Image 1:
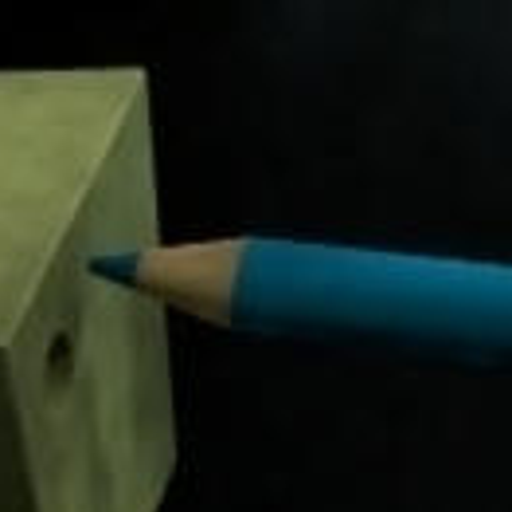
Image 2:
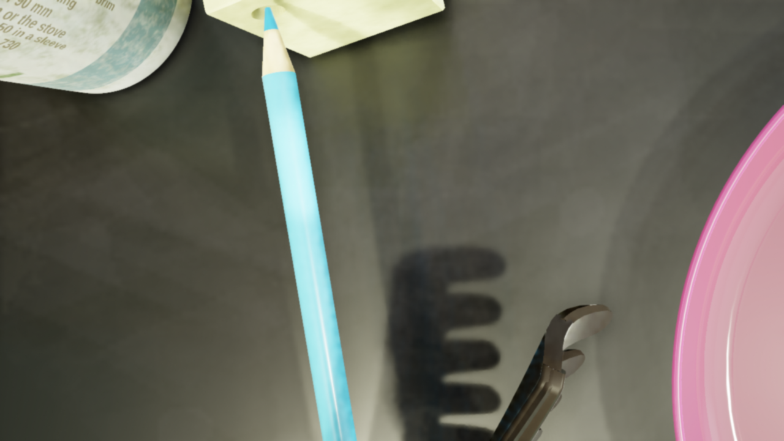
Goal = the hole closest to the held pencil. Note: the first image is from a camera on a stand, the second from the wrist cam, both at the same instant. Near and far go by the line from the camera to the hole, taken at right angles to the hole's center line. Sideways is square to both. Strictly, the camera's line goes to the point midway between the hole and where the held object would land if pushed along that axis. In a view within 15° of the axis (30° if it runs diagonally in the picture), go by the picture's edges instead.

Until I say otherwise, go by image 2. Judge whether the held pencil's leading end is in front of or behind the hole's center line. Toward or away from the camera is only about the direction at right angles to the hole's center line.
in front
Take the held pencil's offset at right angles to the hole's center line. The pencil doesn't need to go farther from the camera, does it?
Yes, it does.
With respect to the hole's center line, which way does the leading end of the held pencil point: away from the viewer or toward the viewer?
toward
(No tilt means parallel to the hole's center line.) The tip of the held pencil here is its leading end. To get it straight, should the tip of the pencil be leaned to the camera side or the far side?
Lean it 4° to the far side.
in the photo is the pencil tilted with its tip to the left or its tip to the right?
right
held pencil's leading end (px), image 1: [87, 264]
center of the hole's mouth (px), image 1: [58, 375]
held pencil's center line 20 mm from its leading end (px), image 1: [305, 292]
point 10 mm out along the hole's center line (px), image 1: [160, 381]
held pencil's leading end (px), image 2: [267, 6]
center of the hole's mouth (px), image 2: [268, 12]
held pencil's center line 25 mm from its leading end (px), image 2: [287, 124]
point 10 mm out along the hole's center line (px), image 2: [277, 55]
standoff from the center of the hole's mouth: 2.5 mm
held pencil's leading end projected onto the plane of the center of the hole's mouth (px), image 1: [61, 264]
